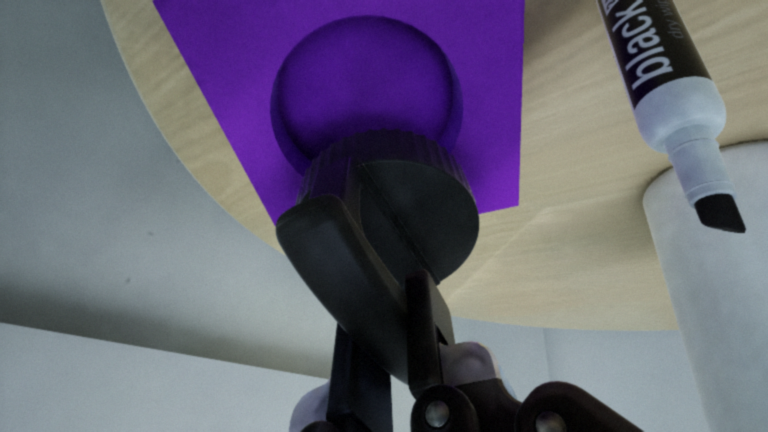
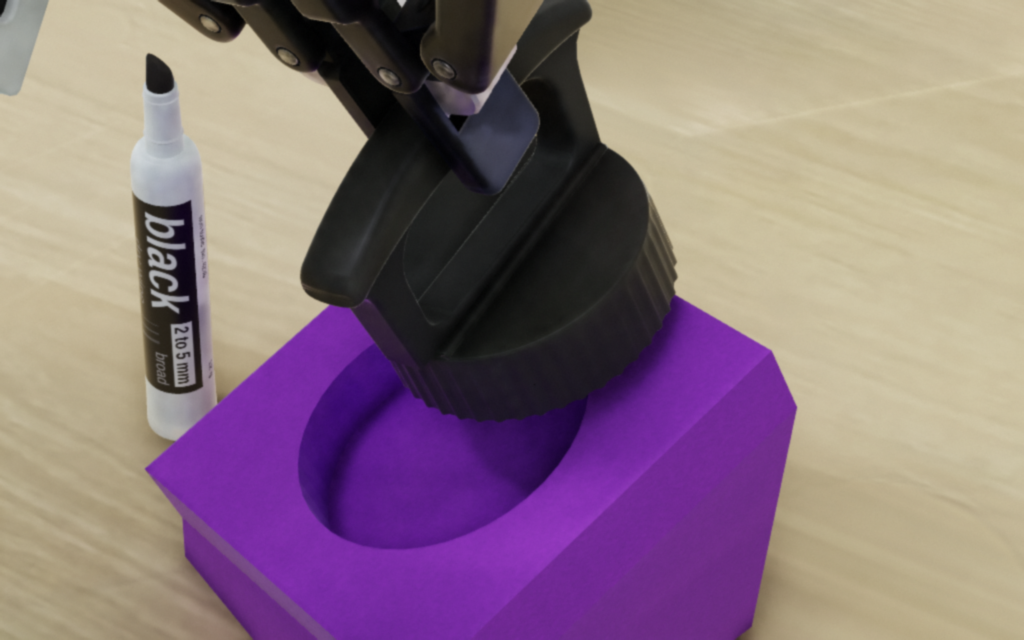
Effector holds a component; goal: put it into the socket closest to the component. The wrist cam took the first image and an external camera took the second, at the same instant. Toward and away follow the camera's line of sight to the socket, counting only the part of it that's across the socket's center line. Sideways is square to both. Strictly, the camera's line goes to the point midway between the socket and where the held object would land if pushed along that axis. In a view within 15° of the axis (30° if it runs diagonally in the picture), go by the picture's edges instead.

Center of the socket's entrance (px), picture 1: [368, 122]
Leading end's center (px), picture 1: [383, 204]
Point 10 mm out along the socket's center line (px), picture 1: [369, 134]
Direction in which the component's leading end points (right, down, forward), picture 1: [-0.05, -0.64, 0.77]
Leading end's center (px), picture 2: [532, 304]
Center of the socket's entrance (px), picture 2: [440, 421]
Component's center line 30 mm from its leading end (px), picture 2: [486, 214]
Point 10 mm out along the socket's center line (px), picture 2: [423, 393]
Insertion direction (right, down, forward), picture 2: [0.37, 0.65, 0.66]
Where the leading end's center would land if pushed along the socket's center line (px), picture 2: [546, 331]
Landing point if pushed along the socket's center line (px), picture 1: [382, 192]

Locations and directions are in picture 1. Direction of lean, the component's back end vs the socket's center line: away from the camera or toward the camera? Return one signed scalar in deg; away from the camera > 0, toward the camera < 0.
+1.3

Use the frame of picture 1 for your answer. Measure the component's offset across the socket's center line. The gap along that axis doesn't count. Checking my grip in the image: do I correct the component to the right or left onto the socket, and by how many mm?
Left, 2 mm

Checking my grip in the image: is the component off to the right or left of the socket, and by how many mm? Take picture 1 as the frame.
Right, 2 mm

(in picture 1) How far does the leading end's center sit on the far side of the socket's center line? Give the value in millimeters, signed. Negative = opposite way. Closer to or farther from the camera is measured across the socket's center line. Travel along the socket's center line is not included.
+32

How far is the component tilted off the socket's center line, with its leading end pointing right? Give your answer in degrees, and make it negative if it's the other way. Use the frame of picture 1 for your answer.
+1.4
